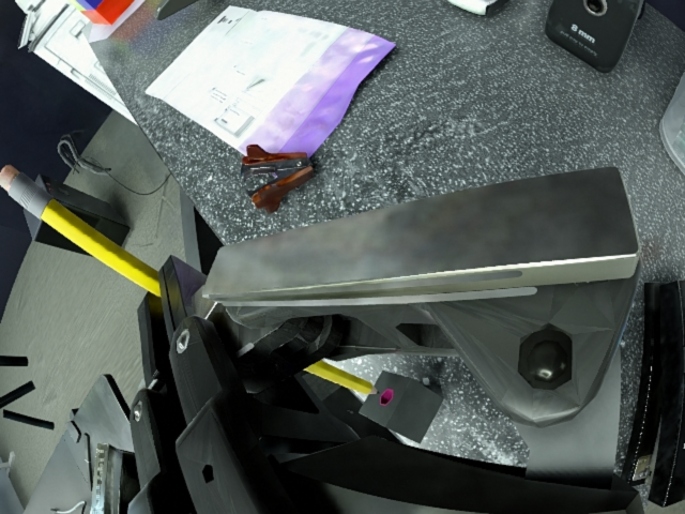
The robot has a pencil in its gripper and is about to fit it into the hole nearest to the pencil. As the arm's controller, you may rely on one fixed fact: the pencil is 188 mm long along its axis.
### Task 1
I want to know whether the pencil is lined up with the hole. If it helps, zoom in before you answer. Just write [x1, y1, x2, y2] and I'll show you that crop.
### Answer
[310, 320, 420, 430]
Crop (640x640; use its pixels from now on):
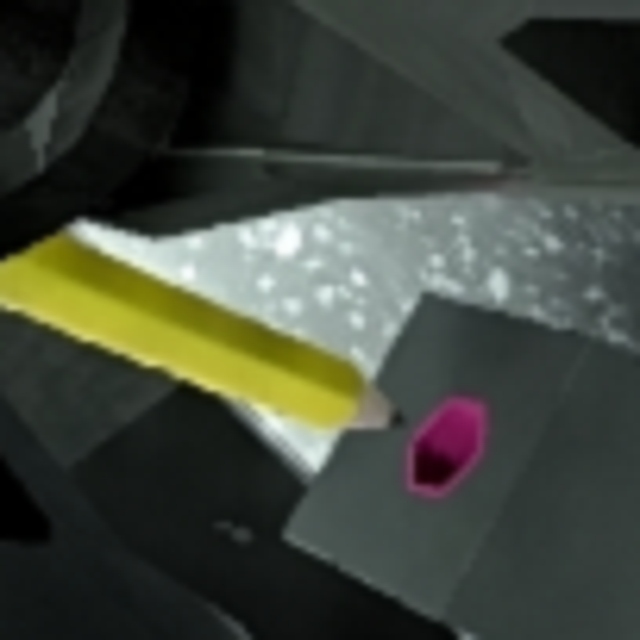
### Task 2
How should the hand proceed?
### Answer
Swing the pencil's rear end 5° up in the image and 22° farther from the camera, pivoting on its leading end. Then push it straight in.
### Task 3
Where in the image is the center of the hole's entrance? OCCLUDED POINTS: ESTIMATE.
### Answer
(446, 446)
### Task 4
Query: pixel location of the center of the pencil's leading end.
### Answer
(404, 422)
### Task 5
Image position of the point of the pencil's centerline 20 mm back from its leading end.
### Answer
(278, 373)
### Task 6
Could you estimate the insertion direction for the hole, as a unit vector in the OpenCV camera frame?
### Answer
[0.76, 0.60, 0.25]
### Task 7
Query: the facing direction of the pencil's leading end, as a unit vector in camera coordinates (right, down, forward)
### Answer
[0.62, 0.52, 0.59]
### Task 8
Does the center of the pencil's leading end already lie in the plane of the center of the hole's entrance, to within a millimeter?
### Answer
no
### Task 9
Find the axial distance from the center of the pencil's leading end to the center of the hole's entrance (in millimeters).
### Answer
5.3
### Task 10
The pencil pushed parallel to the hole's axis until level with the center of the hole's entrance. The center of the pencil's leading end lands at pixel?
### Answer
(443, 445)
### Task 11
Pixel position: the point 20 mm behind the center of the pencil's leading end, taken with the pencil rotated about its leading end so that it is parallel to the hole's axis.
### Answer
(243, 326)
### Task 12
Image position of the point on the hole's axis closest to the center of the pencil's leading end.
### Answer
(406, 423)
